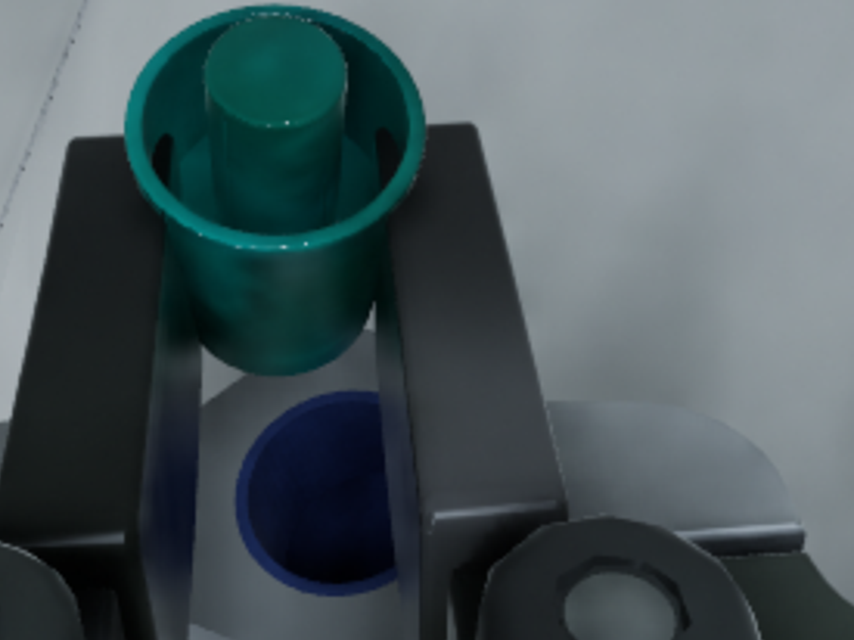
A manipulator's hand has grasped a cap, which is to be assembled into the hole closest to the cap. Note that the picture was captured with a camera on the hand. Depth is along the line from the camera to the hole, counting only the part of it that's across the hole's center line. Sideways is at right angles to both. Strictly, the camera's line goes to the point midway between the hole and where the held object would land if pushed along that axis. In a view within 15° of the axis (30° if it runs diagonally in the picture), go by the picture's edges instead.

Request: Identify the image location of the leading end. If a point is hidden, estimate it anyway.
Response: (277, 290)

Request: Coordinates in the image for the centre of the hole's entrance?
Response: (343, 488)

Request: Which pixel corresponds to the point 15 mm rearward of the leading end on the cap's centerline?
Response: (276, 186)

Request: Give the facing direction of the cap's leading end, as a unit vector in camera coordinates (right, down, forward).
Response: [-0.04, 0.47, 0.88]

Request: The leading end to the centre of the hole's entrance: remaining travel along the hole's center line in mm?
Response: 29 mm

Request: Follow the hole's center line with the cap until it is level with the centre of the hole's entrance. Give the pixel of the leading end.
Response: (346, 453)

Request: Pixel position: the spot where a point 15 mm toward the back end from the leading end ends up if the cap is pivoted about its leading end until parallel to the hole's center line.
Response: (227, 173)

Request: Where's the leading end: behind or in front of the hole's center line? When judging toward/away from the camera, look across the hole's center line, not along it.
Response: behind

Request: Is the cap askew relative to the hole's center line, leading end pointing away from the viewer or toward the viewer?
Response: away

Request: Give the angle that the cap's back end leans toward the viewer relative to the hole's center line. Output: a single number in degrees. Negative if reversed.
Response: 9

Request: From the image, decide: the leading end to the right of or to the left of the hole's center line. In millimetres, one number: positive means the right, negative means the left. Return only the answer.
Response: 2

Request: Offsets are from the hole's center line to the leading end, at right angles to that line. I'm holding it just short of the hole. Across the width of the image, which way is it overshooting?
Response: To the right.

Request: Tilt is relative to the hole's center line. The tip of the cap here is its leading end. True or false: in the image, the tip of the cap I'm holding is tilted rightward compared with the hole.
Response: False

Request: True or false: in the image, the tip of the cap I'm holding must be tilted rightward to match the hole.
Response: True

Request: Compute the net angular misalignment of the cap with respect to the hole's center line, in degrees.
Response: 14 degrees
